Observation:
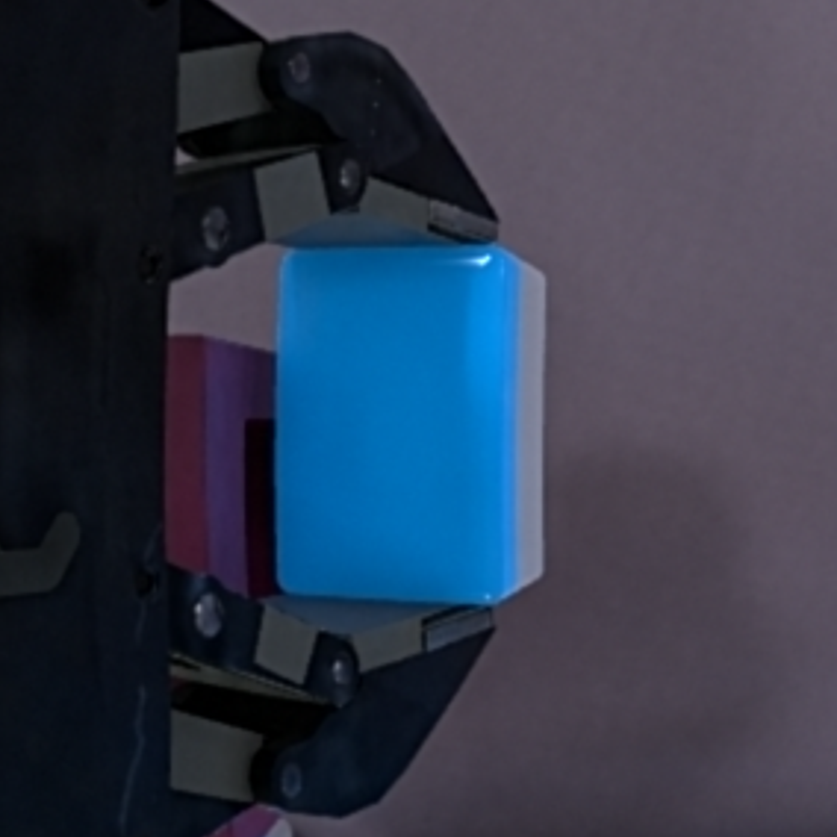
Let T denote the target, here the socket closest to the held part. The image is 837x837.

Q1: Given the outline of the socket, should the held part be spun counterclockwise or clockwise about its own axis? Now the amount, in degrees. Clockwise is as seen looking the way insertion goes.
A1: 0 degrees

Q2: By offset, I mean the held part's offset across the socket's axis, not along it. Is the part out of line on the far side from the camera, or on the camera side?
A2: On the camera side, 2.6 mm.

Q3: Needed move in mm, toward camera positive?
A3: -2.6 mm

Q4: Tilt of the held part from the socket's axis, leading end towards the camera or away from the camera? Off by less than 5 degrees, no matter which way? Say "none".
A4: away

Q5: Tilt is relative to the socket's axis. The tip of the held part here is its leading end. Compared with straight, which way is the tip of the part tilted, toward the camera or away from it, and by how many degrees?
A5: Away from the camera, 10°
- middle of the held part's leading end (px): (309, 421)
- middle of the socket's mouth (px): (274, 583)
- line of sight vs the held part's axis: 65 degrees
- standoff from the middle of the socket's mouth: 0.70 cm
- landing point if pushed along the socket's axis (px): (269, 421)
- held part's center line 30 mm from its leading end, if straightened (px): (491, 422)
